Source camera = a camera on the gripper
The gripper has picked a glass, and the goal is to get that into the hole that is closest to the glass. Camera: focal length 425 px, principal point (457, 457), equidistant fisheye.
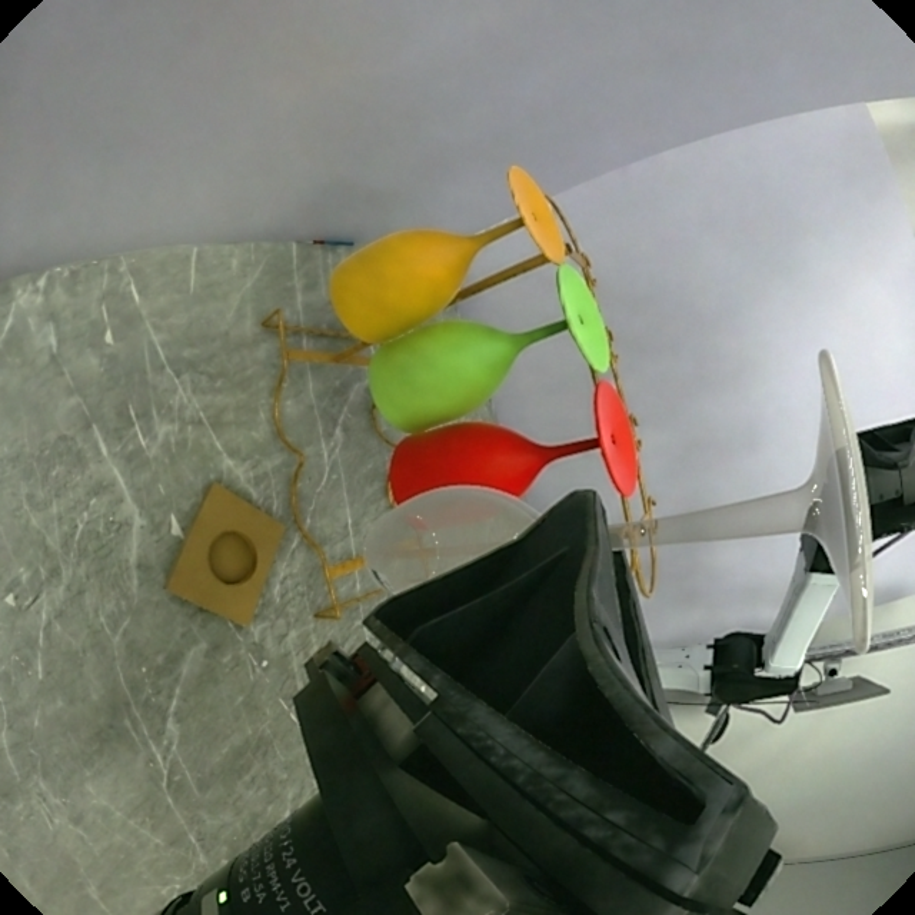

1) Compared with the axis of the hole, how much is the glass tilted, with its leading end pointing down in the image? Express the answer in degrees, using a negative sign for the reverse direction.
-0.2
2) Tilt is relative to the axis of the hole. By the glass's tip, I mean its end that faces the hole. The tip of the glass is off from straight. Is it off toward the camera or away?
away
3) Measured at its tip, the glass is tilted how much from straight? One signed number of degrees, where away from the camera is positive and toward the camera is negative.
+17.7°
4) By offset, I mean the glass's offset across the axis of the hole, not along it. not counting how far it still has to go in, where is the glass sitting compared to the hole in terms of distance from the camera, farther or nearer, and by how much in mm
farther, 14.2 mm
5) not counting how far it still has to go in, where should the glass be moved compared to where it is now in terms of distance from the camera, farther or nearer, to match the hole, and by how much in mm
nearer, 14.2 mm
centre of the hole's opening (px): (233, 557)
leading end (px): (402, 552)
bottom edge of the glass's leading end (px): (405, 594)
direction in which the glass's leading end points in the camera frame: [-0.56, 0.22, 0.80]
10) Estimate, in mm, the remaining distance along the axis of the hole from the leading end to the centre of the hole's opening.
Unclear at this size: about 205 to 248 mm. A closer look would settle it.
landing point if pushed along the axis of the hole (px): (246, 557)
